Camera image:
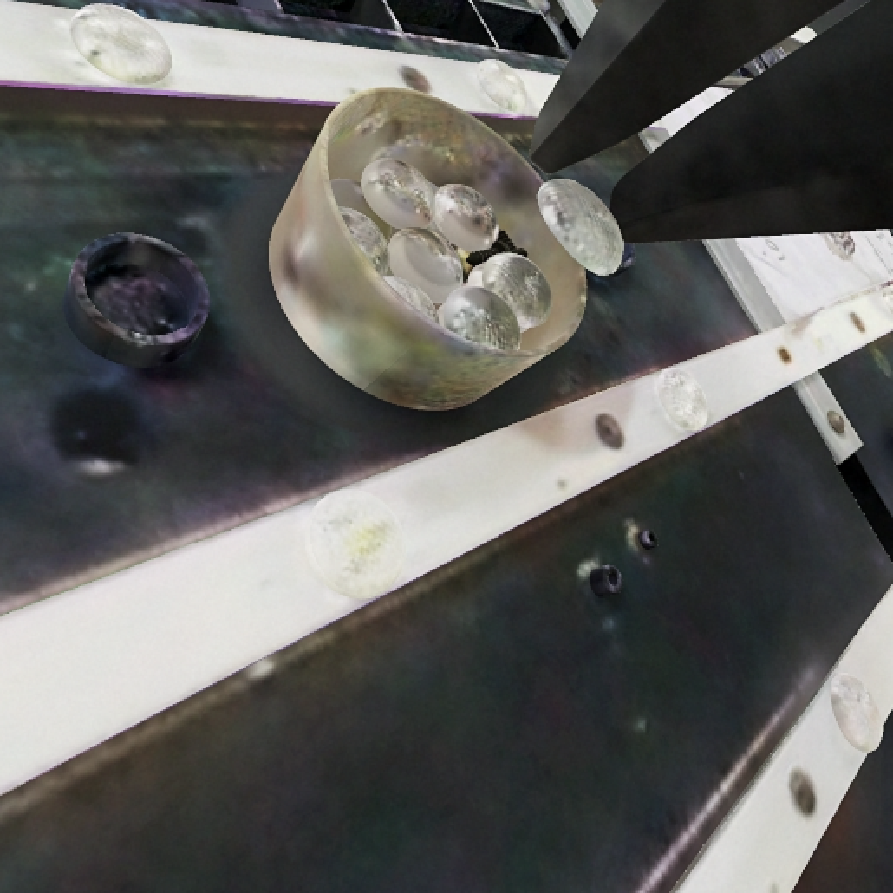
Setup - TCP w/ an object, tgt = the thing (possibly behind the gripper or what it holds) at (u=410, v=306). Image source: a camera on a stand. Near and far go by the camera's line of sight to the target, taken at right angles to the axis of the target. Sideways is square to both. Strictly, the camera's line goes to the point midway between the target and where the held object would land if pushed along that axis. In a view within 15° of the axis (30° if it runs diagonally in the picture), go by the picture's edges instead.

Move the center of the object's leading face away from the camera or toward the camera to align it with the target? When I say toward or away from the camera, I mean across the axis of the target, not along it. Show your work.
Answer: Leading end at (574, 231), target at (410, 306)
Gap along the axis ≈ 28.0 mm
Pushed straight on, it lands at (459, 332)
Its miss has a component of 18.8 px away from the camera
Scale that way ≈ 3.97 px/mm
Offset = 18.8 / 3.97 = 4.7 mm
=> toward
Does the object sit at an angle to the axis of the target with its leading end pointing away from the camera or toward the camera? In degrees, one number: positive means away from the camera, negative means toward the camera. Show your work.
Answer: If it were straight, the object would be seen about 61° from end-on
It's seen about 72° from end-on
Its back end leans 72 - 61 = 11° away from the camera, so its leading end points toward the camera
=> -11
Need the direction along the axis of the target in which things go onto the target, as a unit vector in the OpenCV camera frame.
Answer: [-0.53, 0.41, 0.75]
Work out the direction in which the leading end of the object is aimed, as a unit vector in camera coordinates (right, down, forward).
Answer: [-0.63, 0.49, 0.61]
